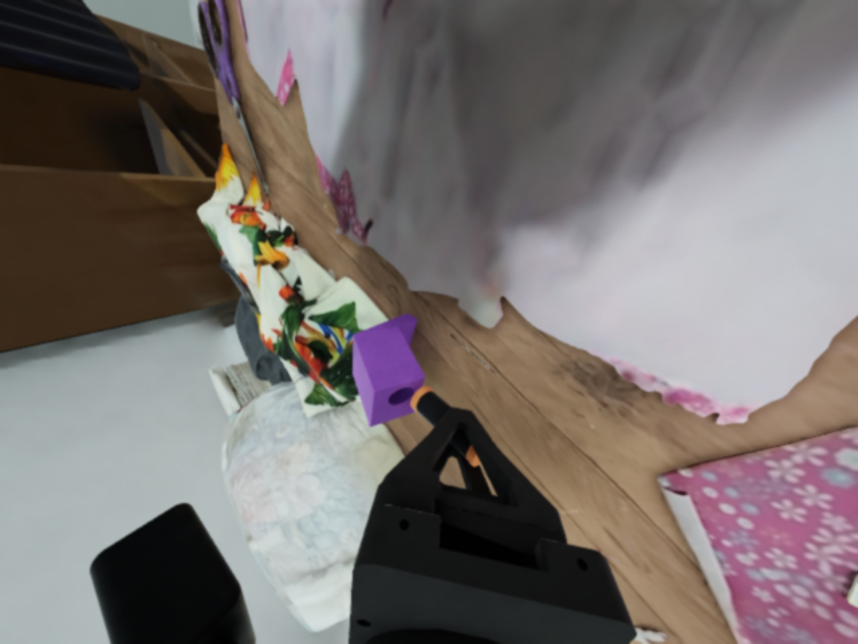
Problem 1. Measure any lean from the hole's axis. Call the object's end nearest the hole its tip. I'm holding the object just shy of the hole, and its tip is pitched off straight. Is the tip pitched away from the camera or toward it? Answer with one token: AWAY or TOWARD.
AWAY

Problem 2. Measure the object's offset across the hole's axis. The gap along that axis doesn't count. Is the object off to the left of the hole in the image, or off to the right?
It's off to the right.

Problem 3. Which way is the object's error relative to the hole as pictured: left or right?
Right

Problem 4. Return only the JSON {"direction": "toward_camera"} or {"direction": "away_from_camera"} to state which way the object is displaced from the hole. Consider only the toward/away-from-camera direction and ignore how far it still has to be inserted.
{"direction": "away_from_camera"}

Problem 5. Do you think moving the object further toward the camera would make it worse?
No

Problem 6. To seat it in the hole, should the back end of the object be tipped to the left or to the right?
left

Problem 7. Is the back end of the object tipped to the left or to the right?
right

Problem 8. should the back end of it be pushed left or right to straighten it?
left
